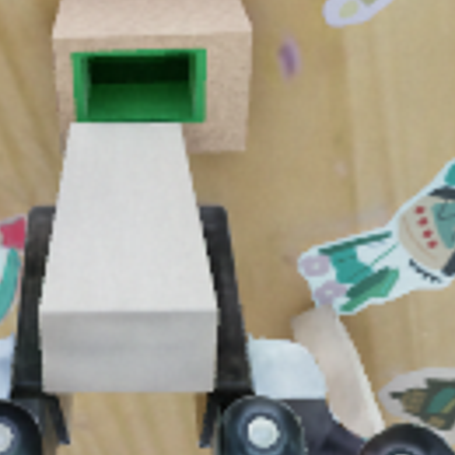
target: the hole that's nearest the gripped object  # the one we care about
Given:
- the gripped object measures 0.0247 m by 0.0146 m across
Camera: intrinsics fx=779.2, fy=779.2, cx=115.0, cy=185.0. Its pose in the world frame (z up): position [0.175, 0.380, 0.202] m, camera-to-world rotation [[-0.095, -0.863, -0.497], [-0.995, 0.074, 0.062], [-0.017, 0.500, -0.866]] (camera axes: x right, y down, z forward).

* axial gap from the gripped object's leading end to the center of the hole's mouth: 8 mm
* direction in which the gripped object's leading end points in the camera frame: [0.00, -0.41, 0.91]
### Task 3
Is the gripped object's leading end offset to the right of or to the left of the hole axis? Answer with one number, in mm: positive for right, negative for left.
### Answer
-3
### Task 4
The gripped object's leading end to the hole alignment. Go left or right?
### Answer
right
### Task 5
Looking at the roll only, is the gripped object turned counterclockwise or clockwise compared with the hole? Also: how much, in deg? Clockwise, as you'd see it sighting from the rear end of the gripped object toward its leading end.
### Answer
clockwise, 2 degrees
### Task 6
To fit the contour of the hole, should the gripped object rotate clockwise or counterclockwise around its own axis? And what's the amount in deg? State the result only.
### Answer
counterclockwise, 2 degrees
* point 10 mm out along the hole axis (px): (139, 106)
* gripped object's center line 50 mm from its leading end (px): (127, 262)
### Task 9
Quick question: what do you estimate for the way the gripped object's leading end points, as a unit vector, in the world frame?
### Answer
[-0.10, 0.02, -0.99]
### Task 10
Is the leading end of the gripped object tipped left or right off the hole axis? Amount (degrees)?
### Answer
left, 1 degree
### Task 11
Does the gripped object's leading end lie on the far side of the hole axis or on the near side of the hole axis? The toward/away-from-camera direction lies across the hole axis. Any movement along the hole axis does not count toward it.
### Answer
far side
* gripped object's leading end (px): (125, 152)
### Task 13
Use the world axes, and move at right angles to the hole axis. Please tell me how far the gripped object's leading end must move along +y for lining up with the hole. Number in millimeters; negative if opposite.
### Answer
-4
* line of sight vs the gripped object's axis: 22 degrees
